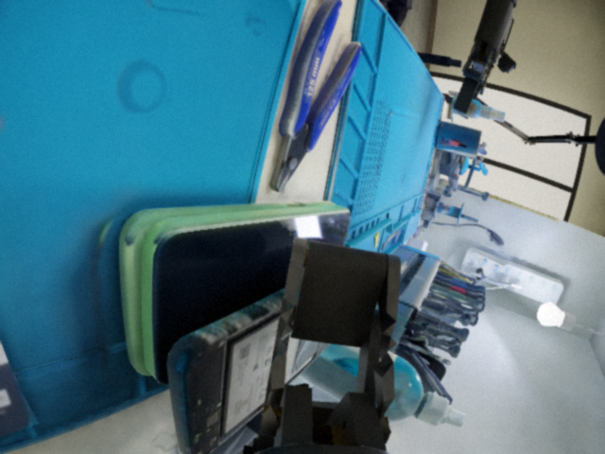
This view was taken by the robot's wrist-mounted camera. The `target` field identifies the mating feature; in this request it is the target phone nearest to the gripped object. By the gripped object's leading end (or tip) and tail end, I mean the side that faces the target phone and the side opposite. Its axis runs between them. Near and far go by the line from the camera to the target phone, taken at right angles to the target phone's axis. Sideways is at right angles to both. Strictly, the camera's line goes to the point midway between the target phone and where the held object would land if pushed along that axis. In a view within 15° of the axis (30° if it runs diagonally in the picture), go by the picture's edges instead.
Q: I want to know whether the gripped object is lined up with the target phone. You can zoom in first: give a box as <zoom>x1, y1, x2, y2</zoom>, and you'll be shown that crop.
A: <zoom>50, 114, 390, 454</zoom>
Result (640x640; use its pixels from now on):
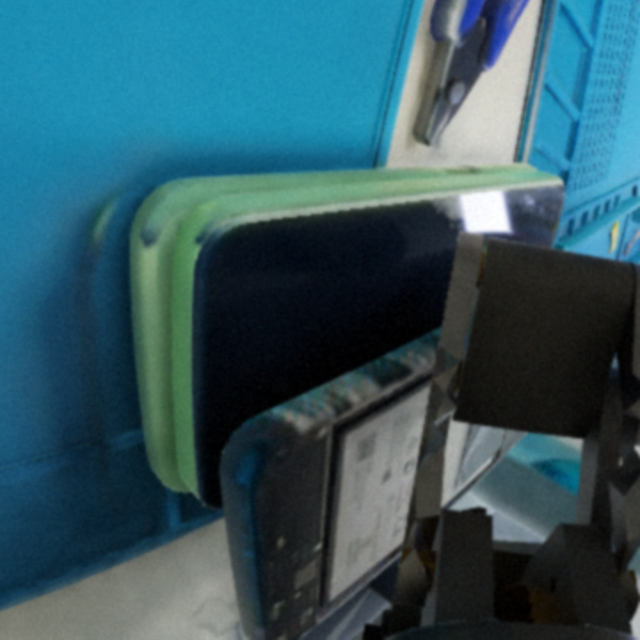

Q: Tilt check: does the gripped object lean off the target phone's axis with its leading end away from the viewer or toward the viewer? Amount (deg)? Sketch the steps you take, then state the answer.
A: If it were straight, the gripped object would be seen about 68° from end-on
It's seen about 69° from end-on
Its tail end leans 69 - 68 = 1° away from the viewer, so its leading end points toward the viewer
So: 1° toward

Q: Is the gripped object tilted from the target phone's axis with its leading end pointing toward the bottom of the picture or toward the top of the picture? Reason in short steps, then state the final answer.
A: Leading end at (447, 414)
10 mm back along its center line: (474, 428)
If it were straight, that would be at (474, 430)
The difference has a component of 1.4 px toward the top of the picture
At about 3.26 px/mm, that's 1.4 / 3.26 = 0.4 mm
Its tail end leans asin(0.4 / 10) = 2° that way, so its leading end points toward the bottom of the picture
So: Down

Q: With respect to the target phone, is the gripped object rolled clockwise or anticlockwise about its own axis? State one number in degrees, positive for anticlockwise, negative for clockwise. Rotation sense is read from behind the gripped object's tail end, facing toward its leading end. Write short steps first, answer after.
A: Across its leading end, its midline runs from (429, 499) to (469, 307)
Matched to the target phone, that would run from (428, 499) to (470, 307)
So it's rolled about 1° anticlockwise
So: 1

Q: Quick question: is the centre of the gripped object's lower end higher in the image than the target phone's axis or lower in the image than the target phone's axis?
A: Lower

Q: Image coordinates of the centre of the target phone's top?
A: (435, 311)

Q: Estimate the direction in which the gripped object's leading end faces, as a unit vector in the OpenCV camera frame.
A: [-0.84, -0.28, 0.45]

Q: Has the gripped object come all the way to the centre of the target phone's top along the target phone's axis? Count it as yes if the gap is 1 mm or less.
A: No

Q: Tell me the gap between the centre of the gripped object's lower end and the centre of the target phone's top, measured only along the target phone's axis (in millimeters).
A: 14.4

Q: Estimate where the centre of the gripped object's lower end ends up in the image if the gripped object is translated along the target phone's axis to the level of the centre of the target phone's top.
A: (411, 393)

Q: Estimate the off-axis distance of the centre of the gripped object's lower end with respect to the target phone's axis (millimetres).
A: 29.1
